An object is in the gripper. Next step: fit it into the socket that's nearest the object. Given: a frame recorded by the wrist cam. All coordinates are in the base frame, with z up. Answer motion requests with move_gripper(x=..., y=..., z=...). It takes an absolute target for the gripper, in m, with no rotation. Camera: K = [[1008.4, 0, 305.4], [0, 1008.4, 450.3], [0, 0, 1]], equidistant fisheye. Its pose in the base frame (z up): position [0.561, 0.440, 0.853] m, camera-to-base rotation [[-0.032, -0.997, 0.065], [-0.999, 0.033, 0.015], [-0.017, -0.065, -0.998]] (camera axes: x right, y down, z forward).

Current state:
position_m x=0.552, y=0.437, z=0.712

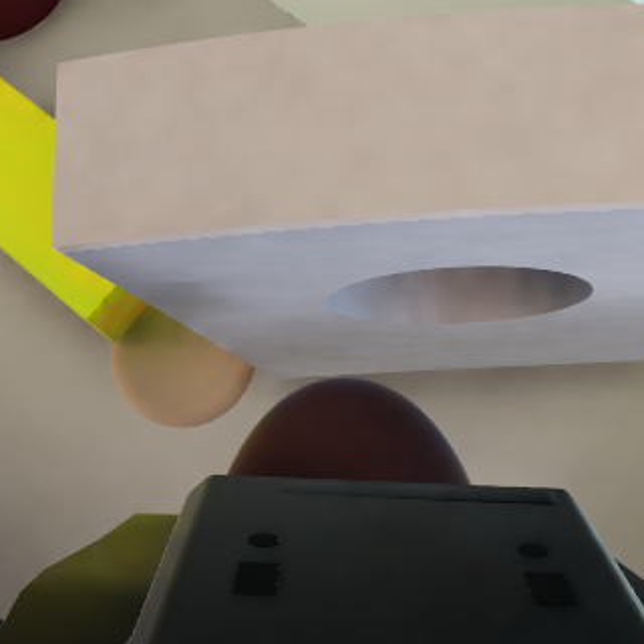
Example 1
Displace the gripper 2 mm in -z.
move_gripper(x=0.552, y=0.437, z=0.710)
